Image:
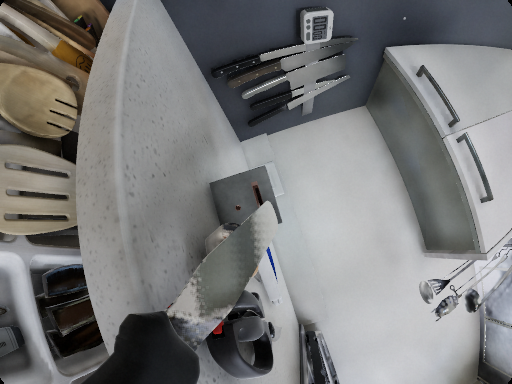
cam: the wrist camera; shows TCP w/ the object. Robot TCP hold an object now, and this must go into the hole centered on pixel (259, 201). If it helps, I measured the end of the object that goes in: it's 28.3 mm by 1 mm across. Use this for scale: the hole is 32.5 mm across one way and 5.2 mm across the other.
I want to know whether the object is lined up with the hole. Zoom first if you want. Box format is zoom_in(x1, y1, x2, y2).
zoom_in(190, 140, 330, 280)
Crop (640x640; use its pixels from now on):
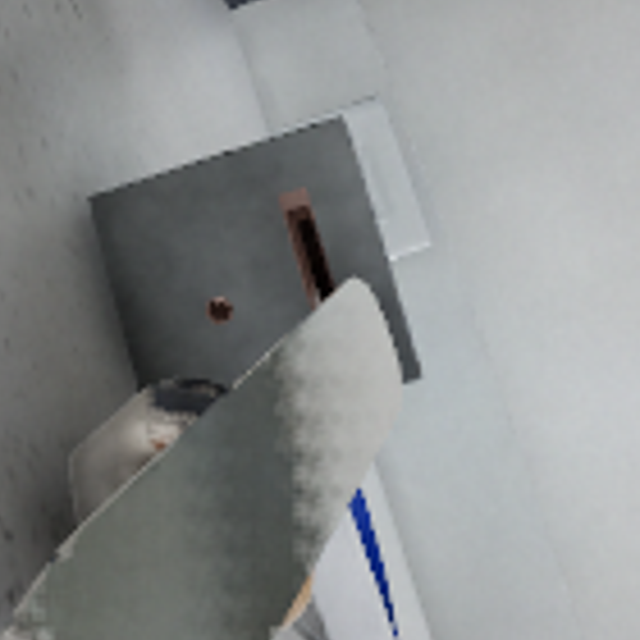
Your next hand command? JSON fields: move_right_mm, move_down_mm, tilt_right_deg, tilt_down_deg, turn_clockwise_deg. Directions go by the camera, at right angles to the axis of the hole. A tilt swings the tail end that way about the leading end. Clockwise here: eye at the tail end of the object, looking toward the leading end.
{"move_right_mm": -14.4, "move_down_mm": -10.1, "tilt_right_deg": 10, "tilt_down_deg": -18, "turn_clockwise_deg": 1}
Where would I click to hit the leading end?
[385, 328]
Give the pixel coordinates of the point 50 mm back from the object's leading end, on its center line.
[315, 427]
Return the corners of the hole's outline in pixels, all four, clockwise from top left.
[284, 211], [308, 203], [351, 351], [327, 358]
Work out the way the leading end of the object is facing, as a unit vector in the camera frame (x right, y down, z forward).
[0.29, -0.22, 0.93]
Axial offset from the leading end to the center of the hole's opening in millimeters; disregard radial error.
Can't tell exactly when looking along the axis: roughly 3 to 25 mm. A side view would settle it.
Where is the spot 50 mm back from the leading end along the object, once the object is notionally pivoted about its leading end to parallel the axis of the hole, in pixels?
[371, 326]
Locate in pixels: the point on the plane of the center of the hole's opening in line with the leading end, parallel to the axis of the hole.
[387, 328]
